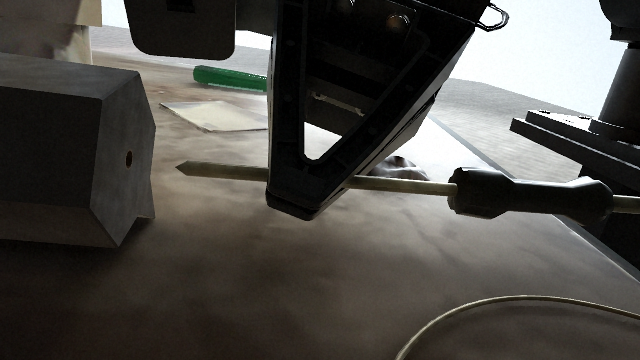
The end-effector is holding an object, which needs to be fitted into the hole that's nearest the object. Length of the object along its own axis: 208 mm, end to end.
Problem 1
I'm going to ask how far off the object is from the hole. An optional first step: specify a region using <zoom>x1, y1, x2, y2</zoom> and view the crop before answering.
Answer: <zoom>70, 70, 270, 270</zoom>
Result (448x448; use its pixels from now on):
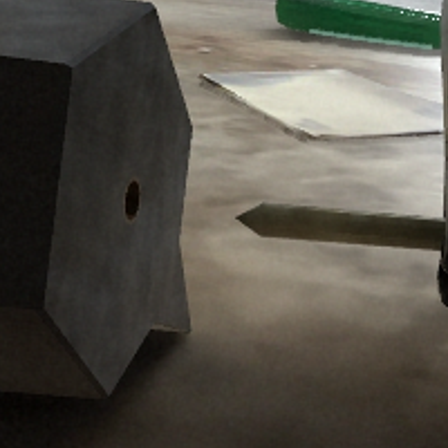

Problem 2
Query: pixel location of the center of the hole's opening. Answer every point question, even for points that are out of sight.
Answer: (132, 200)

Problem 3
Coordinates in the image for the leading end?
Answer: (234, 217)

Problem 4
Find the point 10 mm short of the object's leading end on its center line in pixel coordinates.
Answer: (324, 225)

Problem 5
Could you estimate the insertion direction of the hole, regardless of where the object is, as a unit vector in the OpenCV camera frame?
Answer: [-0.99, -0.11, -0.12]

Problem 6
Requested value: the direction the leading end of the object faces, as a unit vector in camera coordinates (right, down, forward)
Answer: [-0.98, -0.08, -0.20]

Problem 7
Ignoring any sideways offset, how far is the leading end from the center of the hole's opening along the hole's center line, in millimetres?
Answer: 12.6 mm

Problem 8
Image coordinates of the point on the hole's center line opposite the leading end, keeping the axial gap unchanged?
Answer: (243, 212)

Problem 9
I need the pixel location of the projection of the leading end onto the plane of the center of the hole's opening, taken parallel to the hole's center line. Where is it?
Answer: (119, 204)

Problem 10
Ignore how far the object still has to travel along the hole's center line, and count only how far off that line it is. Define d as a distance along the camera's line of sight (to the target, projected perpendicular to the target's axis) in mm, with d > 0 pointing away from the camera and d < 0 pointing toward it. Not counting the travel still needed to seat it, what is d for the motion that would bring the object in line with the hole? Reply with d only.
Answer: 3.9

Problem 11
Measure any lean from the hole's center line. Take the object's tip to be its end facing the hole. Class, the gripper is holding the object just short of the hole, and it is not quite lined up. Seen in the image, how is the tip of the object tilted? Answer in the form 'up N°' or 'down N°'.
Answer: down 2°
